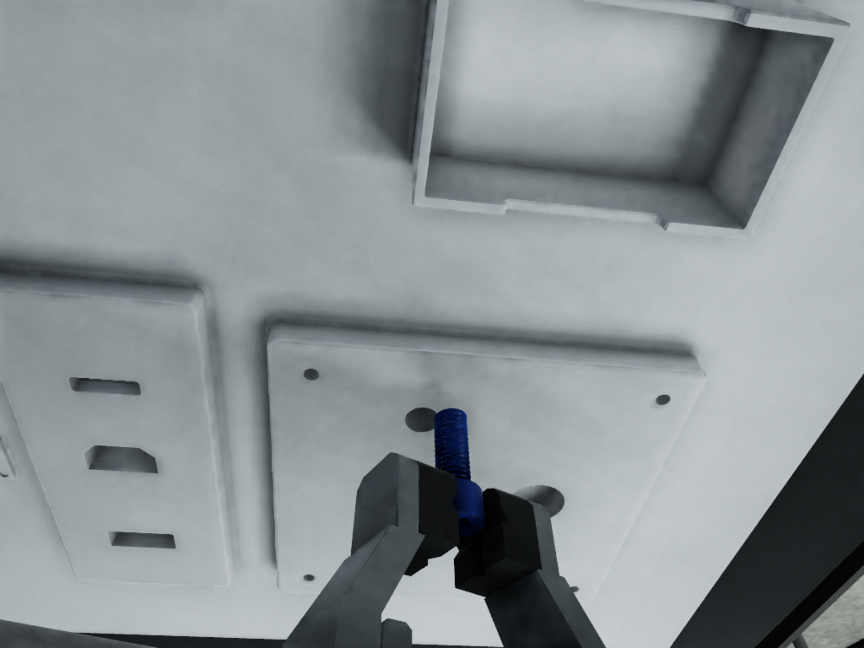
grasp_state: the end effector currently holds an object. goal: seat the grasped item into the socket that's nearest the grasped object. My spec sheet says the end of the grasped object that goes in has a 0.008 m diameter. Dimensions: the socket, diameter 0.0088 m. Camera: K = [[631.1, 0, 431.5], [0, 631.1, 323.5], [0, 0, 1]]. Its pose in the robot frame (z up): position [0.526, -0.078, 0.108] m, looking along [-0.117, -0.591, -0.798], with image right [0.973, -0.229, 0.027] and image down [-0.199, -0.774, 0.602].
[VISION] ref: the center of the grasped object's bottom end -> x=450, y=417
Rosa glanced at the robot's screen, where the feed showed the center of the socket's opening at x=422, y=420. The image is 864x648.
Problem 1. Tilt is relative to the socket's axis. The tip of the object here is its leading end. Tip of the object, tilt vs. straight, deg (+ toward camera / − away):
9°

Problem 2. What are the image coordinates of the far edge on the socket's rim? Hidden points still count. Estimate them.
x=422, y=432

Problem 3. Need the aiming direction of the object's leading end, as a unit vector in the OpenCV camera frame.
[-0.02, -0.72, 0.69]

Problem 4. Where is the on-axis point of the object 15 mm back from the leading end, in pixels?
x=452, y=471

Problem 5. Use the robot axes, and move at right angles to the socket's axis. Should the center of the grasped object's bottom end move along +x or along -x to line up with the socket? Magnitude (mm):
8.7 mm -x

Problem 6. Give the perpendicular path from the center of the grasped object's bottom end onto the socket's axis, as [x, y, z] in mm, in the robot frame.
[-8.7, -6.6, 0.0]

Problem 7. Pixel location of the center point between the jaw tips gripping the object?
x=454, y=486

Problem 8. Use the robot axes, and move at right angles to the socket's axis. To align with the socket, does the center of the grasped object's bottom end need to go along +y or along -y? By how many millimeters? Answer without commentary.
6.6 mm -y

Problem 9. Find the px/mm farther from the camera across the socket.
2.7

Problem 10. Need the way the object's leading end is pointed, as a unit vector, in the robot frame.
[0.04, 0.16, -0.99]

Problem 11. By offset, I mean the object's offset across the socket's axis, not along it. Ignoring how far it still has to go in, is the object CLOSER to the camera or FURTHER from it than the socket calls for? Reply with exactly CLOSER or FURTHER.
CLOSER

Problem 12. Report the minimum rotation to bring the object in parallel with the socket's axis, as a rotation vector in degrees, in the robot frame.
[-9, 2, 0]

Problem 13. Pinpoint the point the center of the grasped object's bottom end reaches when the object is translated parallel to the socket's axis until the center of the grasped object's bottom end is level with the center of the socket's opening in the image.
x=448, y=396

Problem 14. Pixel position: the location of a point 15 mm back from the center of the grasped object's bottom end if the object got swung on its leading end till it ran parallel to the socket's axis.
x=453, y=464

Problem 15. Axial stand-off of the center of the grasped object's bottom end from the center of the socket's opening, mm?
7.4 mm

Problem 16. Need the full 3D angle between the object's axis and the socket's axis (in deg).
9
